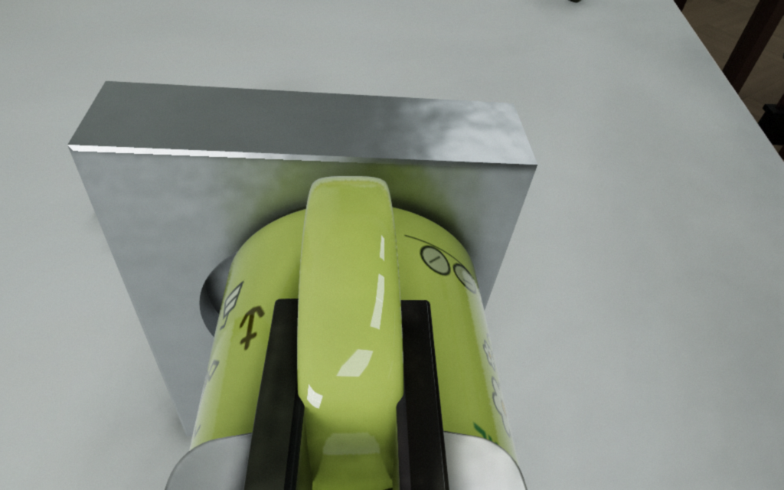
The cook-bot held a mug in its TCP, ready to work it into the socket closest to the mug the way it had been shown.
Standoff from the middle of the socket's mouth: 2.7 mm
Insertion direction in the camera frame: [-0.06, -0.72, 0.69]
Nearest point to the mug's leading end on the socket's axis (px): (320, 321)
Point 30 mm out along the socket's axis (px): (317, 390)
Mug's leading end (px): (353, 293)

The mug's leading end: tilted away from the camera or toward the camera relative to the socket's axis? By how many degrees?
0 degrees

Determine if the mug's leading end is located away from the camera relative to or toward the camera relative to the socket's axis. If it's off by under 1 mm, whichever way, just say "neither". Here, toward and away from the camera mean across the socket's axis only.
Toward
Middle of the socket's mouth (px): (320, 315)
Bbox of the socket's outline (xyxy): [199, 233, 435, 375]
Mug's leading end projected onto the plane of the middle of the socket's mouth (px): (353, 287)
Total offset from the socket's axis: 20.1 mm
